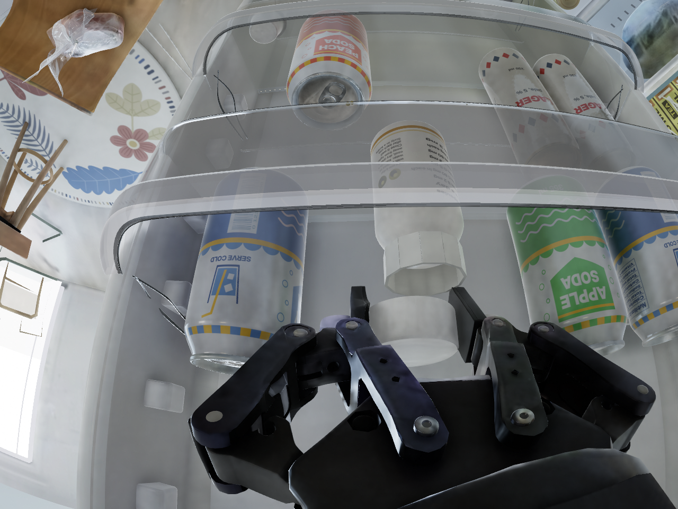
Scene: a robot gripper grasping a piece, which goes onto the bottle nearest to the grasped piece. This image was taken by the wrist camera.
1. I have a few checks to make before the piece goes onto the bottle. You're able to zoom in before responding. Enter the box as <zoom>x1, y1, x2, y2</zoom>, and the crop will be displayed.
<zoom>300, 220, 520, 440</zoom>
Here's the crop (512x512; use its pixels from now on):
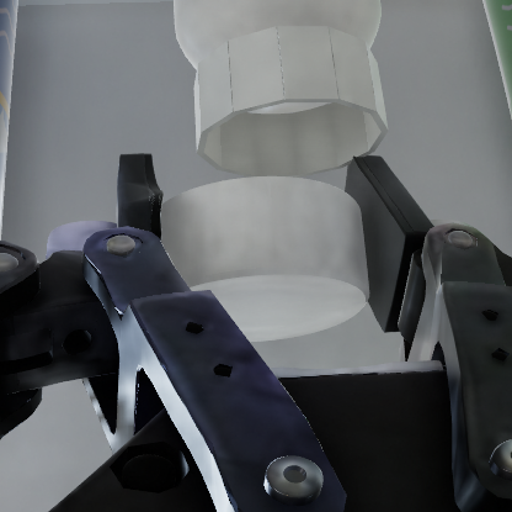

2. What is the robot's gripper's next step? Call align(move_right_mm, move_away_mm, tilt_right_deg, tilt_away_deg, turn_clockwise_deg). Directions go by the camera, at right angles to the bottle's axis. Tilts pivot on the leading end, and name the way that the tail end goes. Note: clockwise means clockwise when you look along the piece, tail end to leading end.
align(9.0, -11.4, -1, 6, 0)

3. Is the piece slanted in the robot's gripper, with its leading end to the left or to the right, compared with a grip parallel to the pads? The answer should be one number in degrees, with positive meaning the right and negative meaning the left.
0

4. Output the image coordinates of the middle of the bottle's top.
[292, 143]

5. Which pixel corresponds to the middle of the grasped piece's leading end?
[253, 225]

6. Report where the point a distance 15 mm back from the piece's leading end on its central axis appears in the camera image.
[257, 295]

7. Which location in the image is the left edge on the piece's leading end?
[146, 234]

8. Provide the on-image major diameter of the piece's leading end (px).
216 px

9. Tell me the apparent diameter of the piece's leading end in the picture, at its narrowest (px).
89 px

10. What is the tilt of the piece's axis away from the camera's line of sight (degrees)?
66°

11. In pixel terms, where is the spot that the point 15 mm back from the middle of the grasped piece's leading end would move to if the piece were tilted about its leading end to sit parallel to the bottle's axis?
[256, 297]

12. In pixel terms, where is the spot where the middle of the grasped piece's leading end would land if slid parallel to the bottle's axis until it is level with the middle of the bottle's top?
[249, 168]
